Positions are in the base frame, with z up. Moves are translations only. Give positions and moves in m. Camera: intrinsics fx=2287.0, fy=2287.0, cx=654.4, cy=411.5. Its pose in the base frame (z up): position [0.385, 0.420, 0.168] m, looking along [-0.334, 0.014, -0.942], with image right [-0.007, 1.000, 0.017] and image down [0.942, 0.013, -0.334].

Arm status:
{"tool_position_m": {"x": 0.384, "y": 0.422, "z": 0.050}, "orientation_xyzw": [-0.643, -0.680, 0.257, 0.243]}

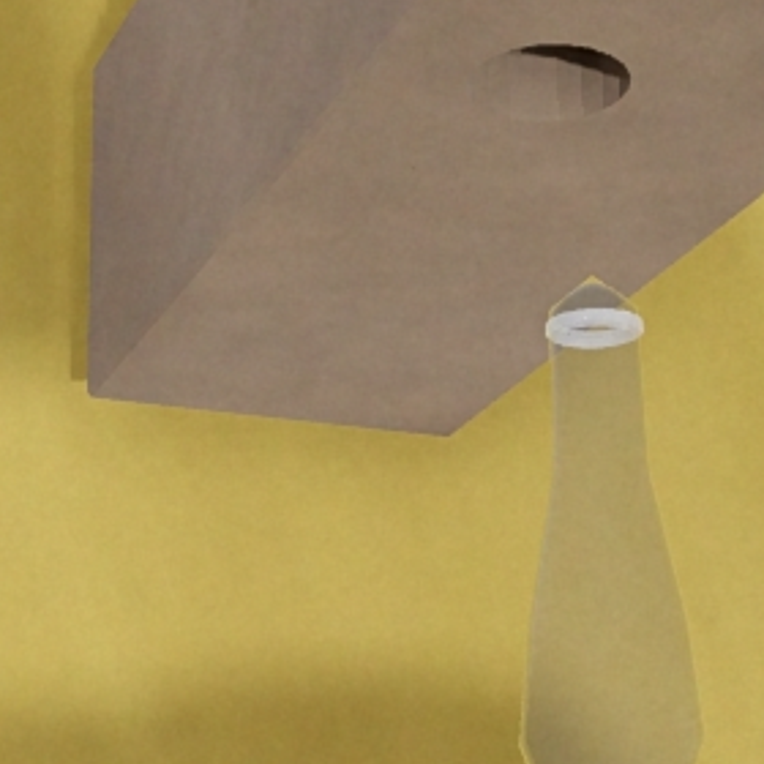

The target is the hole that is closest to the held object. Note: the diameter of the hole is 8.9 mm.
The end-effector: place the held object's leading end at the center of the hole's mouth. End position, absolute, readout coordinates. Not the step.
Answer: {"x": 0.374, "y": 0.420, "z": 0.054}
